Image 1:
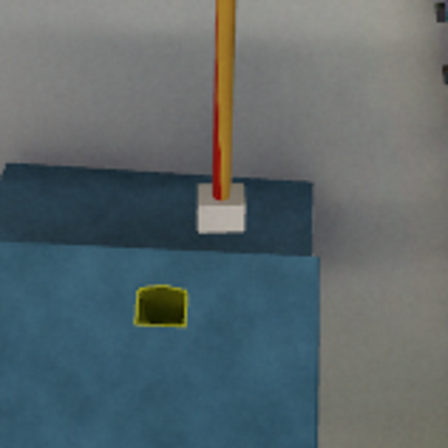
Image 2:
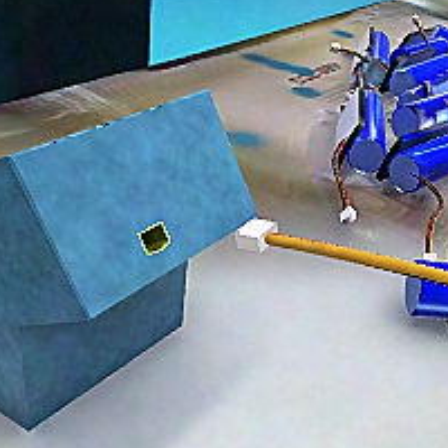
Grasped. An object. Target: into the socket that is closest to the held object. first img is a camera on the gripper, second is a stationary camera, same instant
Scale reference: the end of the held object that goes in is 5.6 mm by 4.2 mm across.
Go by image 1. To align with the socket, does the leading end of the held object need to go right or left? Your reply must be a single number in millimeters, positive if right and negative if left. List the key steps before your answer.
Leading end at (220, 220), socket at (161, 305)
Gap along the axis ≈ 34.4 mm
Pushed straight in, it lands at (220, 307)
Its miss has a component of 58.6 px right
Scale that way ≈ 7.2 px/mm
Offset = 58.6 / 7.2 = 8.1 mm
Answer: -8.1

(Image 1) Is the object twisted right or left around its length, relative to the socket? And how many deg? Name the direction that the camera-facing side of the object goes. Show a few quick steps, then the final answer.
Across its leading end, its midline runs from (197, 220) to (243, 219)
Matched to the socket, that would run from (197, 219) to (243, 221)
So it's rolled about 5° right
Answer: 5° right

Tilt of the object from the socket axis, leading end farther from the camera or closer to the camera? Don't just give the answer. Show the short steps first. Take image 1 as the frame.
If it were straight, the object would be seen about 19° from end-on
It's seen about 32° from end-on
Its tail end leans 32 - 19 = 13° farther from the camera, so its leading end points closer to the camera
Answer: closer

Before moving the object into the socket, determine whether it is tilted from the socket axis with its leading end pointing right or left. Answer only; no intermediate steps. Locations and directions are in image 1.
left

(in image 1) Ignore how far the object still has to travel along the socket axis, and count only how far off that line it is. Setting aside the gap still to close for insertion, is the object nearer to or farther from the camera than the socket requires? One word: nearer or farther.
nearer

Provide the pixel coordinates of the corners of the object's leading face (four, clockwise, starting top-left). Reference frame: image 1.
(197, 207), (243, 206), (244, 232), (197, 233)

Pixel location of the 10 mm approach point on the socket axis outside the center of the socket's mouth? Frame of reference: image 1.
(159, 282)

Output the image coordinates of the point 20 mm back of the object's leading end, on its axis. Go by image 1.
(223, 121)

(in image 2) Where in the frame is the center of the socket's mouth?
(155, 239)

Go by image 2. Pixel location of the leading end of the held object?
(245, 234)

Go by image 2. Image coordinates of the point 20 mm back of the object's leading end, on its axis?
(341, 244)

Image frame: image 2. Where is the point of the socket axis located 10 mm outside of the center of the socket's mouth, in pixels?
(185, 233)

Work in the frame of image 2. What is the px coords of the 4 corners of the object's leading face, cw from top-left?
(233, 232), (252, 218), (257, 235), (238, 250)

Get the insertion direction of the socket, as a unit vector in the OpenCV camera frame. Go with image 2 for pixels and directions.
[-0.80, 0.11, 0.59]

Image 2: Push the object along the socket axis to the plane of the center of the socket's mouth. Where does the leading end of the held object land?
(127, 255)

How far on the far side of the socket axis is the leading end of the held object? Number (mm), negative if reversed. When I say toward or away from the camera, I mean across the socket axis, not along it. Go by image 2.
-7.9
